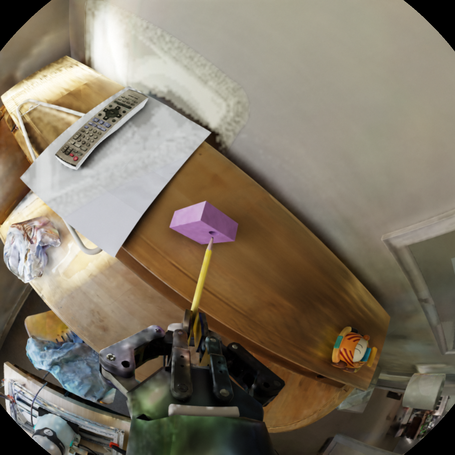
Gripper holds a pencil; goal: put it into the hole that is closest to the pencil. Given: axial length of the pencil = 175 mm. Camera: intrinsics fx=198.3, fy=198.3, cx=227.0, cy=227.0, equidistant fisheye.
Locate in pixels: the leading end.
(212, 237)
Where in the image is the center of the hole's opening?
(213, 233)
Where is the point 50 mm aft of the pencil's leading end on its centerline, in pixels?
(201, 280)
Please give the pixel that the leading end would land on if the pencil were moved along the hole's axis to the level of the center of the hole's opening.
(213, 232)
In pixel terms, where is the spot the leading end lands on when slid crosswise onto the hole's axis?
(212, 237)
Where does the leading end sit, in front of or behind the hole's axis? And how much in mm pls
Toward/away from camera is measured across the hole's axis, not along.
Unclear from this view: somewhere between 12.0 mm in front and 2.0 mm behind. A closer look or another angle would help.
